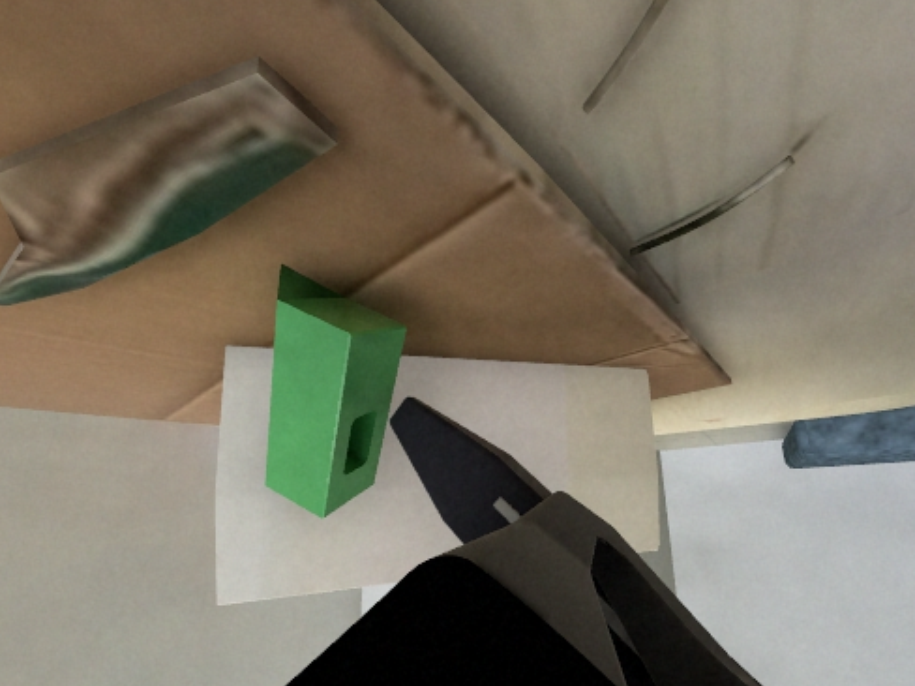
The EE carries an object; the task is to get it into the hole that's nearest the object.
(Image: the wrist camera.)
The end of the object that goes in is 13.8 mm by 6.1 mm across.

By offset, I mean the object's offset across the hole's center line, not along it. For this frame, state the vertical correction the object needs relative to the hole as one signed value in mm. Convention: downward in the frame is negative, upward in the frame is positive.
-11.3 mm

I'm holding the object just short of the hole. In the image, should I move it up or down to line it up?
down

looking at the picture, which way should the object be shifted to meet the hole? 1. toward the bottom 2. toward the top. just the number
1

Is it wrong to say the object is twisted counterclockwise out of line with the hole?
Yes

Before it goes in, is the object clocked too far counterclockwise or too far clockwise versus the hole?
clockwise

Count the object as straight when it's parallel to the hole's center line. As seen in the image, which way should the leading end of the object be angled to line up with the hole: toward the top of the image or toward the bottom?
bottom

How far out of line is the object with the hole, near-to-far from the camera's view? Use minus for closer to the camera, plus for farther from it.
-4.6 mm

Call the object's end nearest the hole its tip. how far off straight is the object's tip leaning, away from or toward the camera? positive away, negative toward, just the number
+2°
